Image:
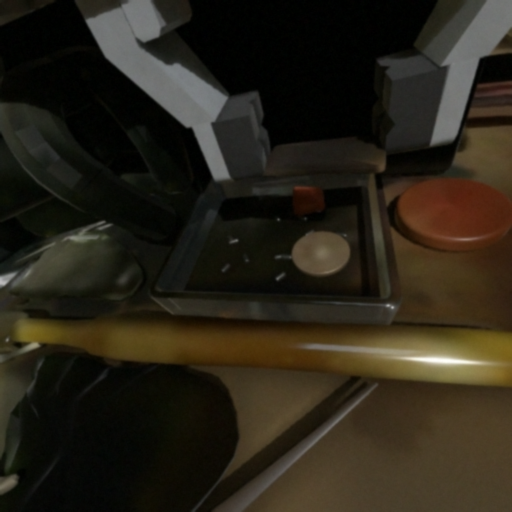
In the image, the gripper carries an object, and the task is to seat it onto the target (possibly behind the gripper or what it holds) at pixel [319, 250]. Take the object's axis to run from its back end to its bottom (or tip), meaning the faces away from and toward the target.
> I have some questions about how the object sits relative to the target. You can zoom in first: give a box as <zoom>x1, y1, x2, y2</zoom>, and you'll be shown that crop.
<zoom>220, 70, 430, 280</zoom>
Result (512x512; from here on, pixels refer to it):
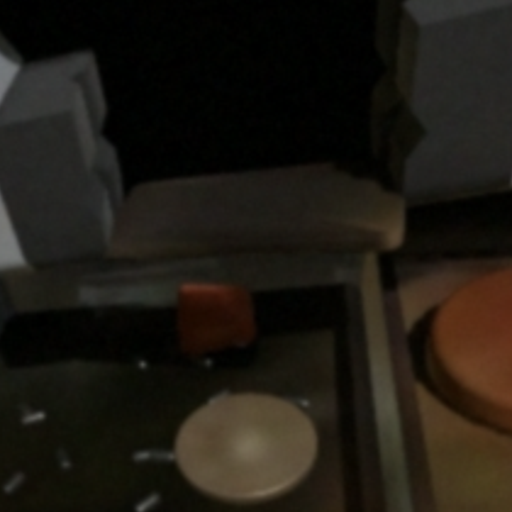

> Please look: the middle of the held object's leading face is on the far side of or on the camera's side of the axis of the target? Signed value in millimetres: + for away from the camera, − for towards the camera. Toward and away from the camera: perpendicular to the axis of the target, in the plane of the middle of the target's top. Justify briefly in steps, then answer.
Bottom at (246, 221), target at (243, 440)
Gap along the axis ≈ 32.0 mm
Pushed straight on, it lands at (262, 421)
Its miss has a component of 17.3 px away from the camera
Scale that way ≈ 5.07 px/mm
Offset = 17.3 / 5.07 = 3.4 mm
Answer: 3.4

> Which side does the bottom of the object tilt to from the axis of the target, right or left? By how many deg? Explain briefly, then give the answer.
Bottom at (246, 221)
10 mm back along its center line: (238, 128)
If it were straight, that would be at (239, 129)
The difference has a component of 0.7 px left
At about 10.58 px/mm, that's 0.7 / 10.58 = 0.1 mm
Its back end leans asin(0.1 / 10) = 1° that way, so its bottom points right
Answer: right, 1°

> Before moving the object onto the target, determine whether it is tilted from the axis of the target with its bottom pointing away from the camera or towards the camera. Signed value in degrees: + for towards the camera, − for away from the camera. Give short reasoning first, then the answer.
If it were straight, the object would be seen about 60° from end-on
It's seen about 62° from end-on
Its back end leans 62 - 60 = 2° away from the camera, so its bottom points towards the camera
Answer: 2

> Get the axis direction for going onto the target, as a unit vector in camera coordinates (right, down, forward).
[0.25, 0.65, 0.72]

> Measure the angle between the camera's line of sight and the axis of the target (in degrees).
42°

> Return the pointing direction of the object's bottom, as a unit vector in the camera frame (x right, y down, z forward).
[0.25, 0.67, 0.69]

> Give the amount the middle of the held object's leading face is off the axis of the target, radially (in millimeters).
4.5 mm
